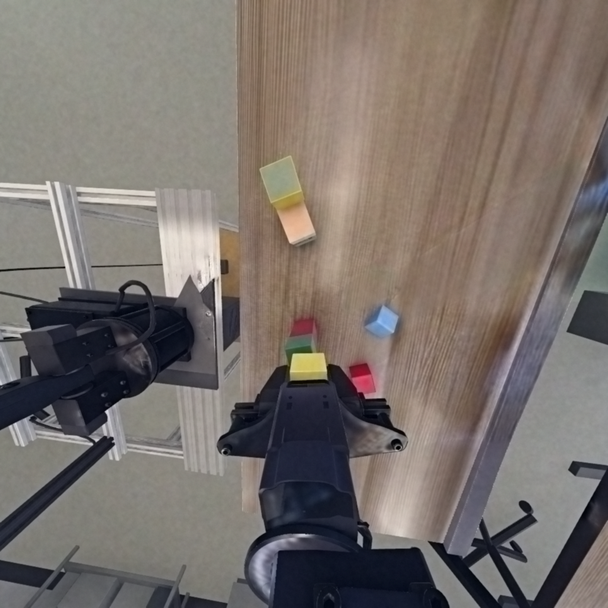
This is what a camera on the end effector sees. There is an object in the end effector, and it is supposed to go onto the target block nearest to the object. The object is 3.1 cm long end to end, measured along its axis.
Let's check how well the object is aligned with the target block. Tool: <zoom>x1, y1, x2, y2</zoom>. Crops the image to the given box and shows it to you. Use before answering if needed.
<zoom>270, 300, 370, 400</zoom>
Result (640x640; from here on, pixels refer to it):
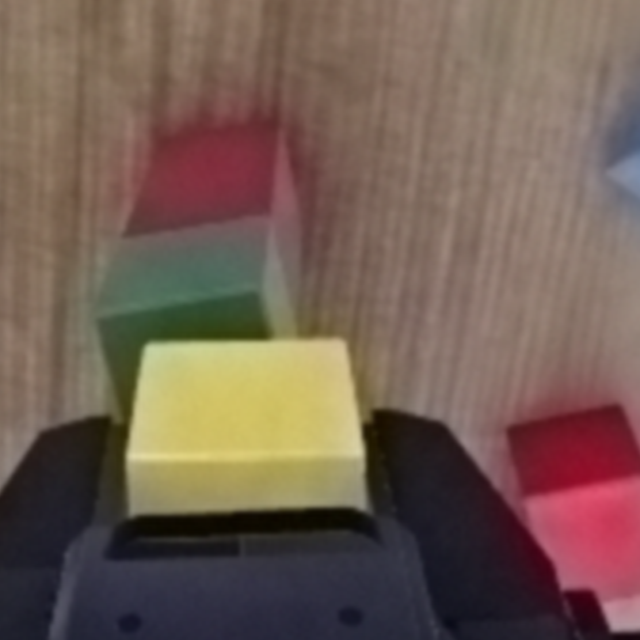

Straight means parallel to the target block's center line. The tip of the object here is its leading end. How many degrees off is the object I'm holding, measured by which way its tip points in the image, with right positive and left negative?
-3.4°

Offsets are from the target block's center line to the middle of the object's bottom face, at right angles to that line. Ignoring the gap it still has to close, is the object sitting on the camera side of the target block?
Yes

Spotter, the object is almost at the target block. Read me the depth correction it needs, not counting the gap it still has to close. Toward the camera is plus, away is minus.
-6.9 mm

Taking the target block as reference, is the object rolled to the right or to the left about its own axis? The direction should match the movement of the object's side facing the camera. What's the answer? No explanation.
right

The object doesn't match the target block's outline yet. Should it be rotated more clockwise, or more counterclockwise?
It should be rotated more counterclockwise.

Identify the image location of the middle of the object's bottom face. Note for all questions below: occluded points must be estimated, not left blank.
(247, 429)

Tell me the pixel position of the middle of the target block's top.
(194, 377)

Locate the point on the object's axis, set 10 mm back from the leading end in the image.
(247, 467)

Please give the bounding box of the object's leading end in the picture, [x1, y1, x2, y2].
[144, 336, 347, 519]

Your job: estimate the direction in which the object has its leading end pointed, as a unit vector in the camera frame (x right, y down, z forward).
[0.02, -0.21, 0.98]

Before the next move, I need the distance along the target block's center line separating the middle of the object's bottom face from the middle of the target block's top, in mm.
23.9

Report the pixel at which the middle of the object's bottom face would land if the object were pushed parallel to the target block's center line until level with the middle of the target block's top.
(255, 349)

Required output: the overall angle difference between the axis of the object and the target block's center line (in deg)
4.2
